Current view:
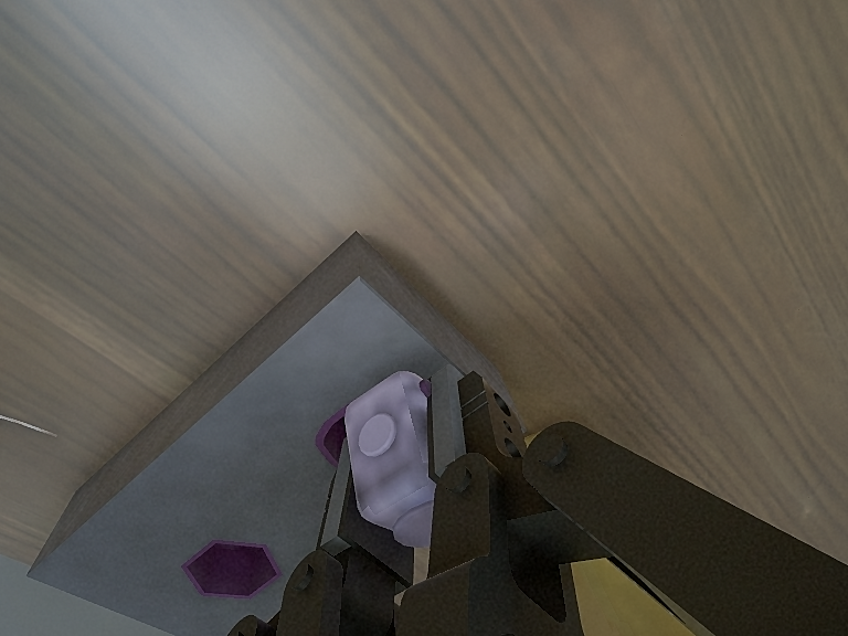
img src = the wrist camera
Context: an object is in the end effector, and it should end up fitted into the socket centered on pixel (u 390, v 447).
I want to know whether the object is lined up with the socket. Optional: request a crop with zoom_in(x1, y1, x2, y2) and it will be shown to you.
zoom_in(80, 130, 540, 590)
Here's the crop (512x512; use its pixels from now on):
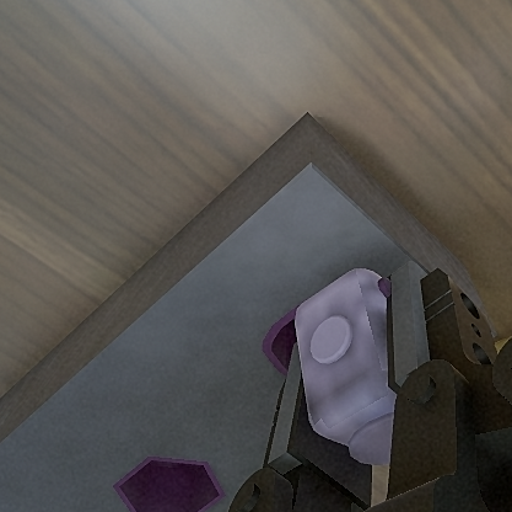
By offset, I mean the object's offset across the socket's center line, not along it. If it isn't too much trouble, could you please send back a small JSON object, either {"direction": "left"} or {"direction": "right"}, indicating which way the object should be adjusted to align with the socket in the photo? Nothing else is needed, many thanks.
{"direction": "left"}
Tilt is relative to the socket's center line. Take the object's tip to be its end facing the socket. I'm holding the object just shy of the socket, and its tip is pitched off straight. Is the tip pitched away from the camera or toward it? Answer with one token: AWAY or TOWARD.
TOWARD
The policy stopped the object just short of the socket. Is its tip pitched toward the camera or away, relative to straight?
Its tip is pitched toward the camera.
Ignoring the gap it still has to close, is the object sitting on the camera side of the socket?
Yes
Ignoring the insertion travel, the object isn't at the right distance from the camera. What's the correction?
Move it farther from the camera.
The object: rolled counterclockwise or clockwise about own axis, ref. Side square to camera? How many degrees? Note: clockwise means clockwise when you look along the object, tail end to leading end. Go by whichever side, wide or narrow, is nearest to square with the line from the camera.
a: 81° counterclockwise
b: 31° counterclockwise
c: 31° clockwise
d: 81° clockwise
b
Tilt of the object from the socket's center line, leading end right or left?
Left
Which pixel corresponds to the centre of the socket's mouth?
[345, 353]
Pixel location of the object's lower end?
[365, 307]
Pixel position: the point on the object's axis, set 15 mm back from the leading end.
[378, 360]
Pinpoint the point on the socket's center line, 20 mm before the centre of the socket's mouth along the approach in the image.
[351, 408]
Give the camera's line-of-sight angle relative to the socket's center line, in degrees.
43°
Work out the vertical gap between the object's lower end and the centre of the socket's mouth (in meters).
0.0136 m
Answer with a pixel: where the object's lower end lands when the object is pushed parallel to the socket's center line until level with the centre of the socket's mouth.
[360, 275]
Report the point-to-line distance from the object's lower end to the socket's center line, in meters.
0.0269 m
